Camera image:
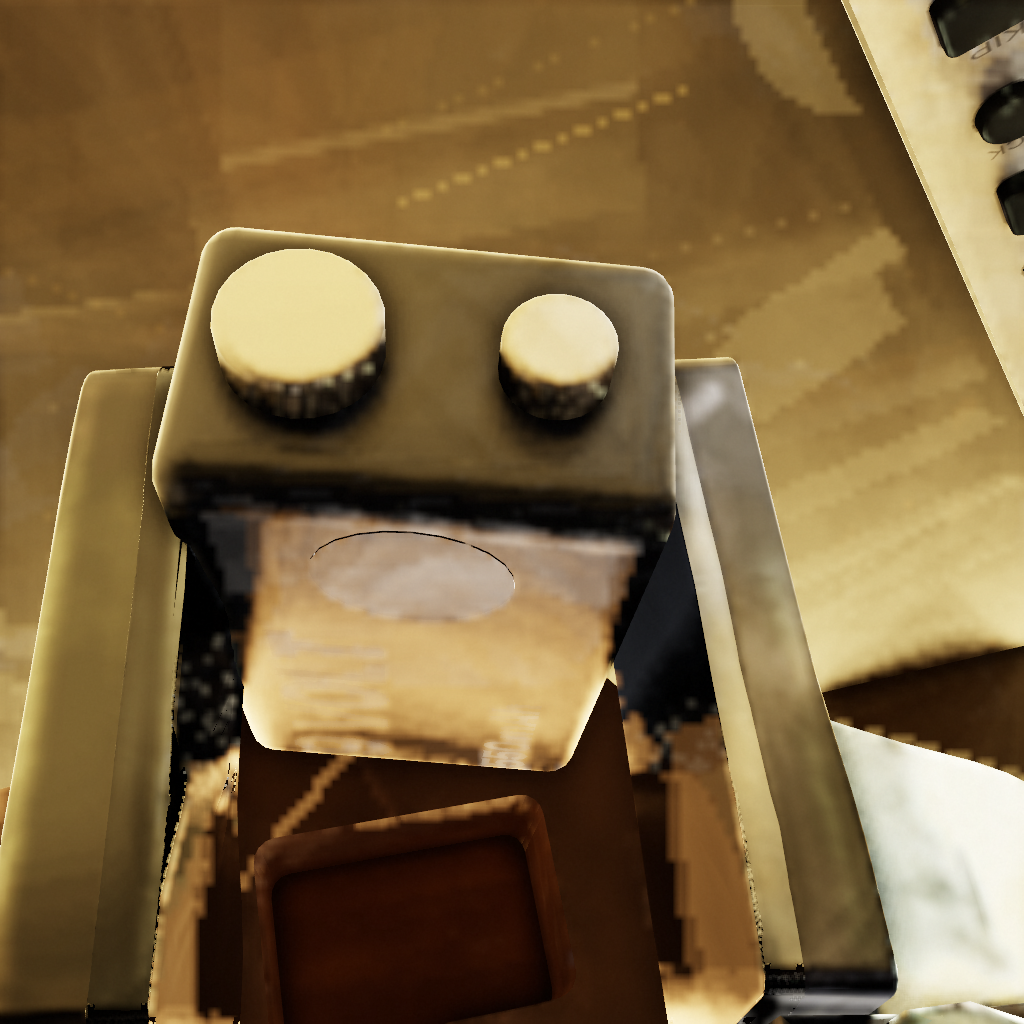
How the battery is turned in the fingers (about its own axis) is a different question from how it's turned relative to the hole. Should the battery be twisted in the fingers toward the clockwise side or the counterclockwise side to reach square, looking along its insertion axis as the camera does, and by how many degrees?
the counterclockwise side, 8 degrees
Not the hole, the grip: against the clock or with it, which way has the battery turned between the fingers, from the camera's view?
with
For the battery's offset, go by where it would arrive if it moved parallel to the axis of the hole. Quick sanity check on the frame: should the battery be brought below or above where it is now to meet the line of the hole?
Below
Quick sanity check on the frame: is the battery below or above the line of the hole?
Above
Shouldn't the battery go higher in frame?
No
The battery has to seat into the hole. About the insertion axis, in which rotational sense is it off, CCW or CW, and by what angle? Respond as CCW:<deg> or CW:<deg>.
CW:15
